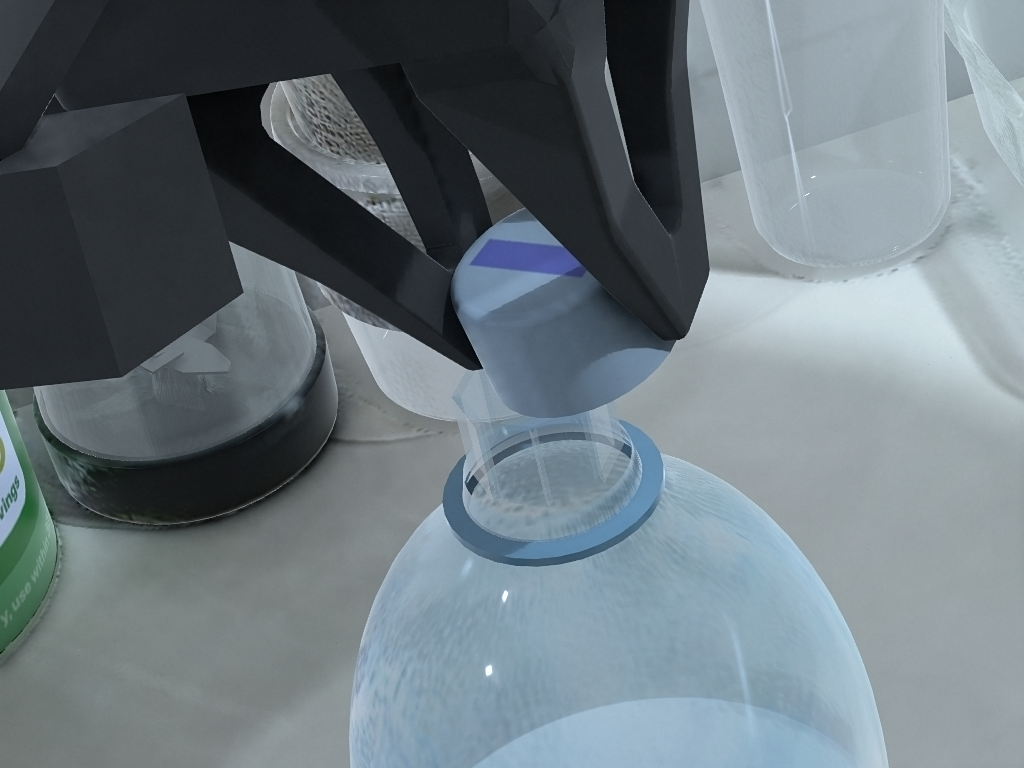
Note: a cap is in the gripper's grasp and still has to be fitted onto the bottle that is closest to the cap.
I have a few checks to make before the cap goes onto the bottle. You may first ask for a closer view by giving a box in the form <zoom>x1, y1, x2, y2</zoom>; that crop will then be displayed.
<zoom>370, 30, 870, 530</zoom>
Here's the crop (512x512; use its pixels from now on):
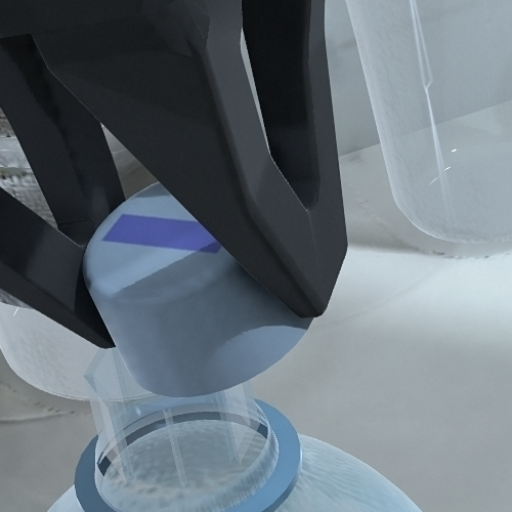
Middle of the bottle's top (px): (163, 362)
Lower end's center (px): (221, 325)
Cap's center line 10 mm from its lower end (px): (194, 271)
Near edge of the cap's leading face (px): (235, 386)
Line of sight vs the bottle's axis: 53°
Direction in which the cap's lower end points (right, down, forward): [0.38, 0.72, 0.57]
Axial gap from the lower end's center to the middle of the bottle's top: 7.0 mm
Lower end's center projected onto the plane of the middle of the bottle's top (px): (229, 364)
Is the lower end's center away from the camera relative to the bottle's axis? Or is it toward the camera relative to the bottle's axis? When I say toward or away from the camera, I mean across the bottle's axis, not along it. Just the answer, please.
Toward
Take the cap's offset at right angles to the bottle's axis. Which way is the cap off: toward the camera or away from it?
Toward the camera, 3.8 mm.
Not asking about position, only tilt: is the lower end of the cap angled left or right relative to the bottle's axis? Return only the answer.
Right
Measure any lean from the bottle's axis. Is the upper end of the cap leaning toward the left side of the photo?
Yes
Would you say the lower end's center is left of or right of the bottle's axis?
Right
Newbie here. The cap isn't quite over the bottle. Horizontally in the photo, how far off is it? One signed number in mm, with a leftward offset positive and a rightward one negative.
-8.9 mm
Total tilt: 12°
